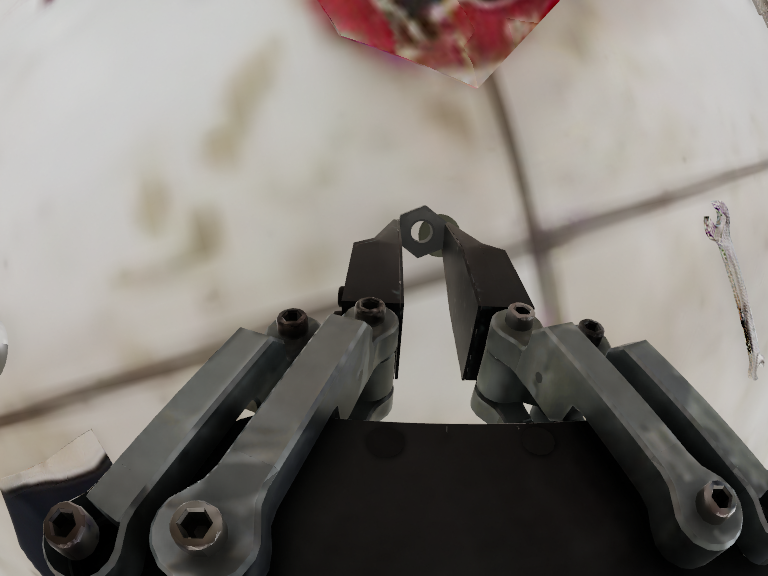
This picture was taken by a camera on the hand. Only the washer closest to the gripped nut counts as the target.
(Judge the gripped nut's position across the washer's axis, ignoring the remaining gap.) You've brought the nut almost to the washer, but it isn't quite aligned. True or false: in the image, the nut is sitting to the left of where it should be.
True
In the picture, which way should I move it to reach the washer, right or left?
right
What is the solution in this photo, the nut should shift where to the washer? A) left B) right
B
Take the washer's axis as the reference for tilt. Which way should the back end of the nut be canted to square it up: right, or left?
It should be canted right.
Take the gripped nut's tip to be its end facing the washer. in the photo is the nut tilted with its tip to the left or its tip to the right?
right
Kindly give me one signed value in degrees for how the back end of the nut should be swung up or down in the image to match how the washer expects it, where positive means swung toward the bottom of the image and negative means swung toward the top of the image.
-5°
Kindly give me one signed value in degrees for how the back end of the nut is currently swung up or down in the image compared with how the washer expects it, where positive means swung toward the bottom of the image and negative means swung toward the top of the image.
+5°
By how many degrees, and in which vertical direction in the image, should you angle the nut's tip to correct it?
5° down
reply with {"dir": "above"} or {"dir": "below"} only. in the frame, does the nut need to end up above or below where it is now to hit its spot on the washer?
{"dir": "below"}
